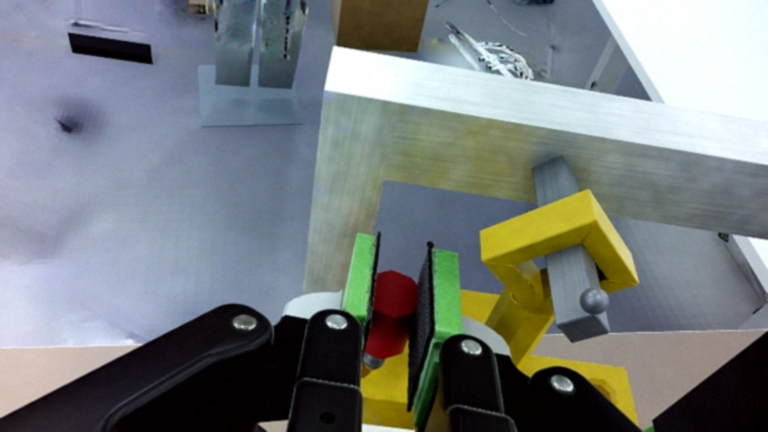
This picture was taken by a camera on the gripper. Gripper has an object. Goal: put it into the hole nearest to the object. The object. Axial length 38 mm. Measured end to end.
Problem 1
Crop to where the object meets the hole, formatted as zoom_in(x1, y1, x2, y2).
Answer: zoom_in(300, 290, 430, 420)
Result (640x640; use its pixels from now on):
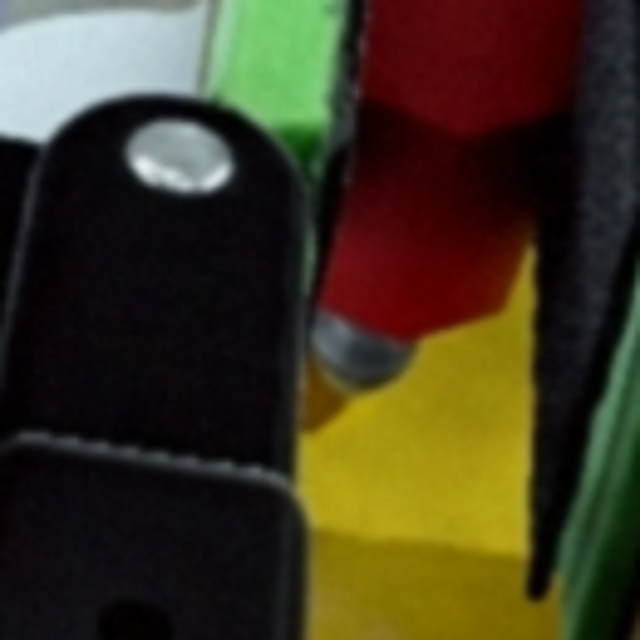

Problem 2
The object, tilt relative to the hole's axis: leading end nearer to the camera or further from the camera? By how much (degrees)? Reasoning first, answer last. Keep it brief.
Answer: If it were straight, the object would be seen about 28° from end-on
It's seen about 33° from end-on
Its tail end leans 33 - 28 = 5° further from the camera, so its leading end points nearer to the camera
Final answer: Nearer, 5°

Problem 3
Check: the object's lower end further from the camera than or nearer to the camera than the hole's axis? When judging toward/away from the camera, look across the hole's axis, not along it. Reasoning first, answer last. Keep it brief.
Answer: Leading end at [353, 373], hole at [295, 359]
Gap along the axis ≈ 8.2 mm
Pushed straight in, it lands at [335, 430]
Its miss has a component of 56.1 px nearer to the camera
Scale that way ≈ 13.58 px/mm
Offset = 56.1 / 13.58 = 4.1 mm
Final answer: Nearer

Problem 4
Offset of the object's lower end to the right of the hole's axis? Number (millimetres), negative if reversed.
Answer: +4.0

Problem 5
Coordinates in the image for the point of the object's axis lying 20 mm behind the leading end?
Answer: [405, 196]

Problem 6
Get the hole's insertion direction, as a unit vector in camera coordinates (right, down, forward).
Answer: [-0.16, 0.65, 0.74]

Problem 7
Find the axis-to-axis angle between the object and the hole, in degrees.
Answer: 4°
